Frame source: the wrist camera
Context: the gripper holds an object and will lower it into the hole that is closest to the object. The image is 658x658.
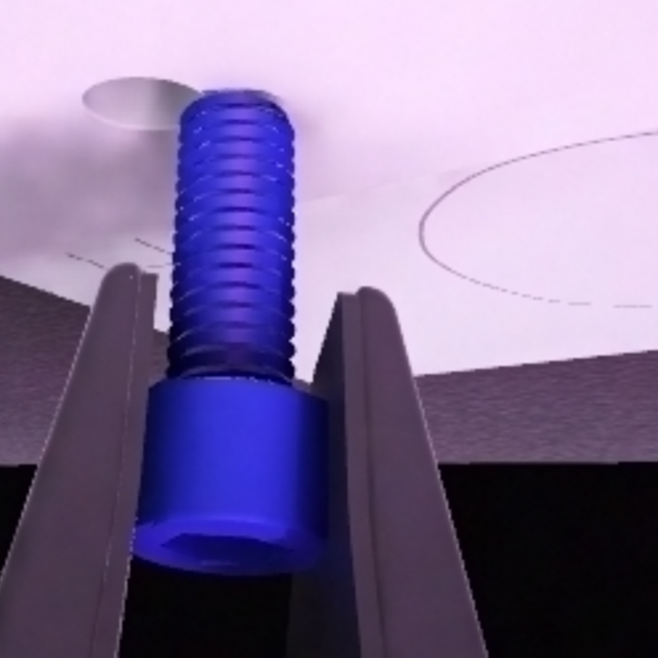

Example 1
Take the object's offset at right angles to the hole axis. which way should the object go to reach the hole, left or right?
left
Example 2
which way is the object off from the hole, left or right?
right
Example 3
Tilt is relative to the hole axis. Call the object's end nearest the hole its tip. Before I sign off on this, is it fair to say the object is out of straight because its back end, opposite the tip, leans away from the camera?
No
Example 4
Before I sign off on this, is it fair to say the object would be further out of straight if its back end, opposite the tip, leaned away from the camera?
No
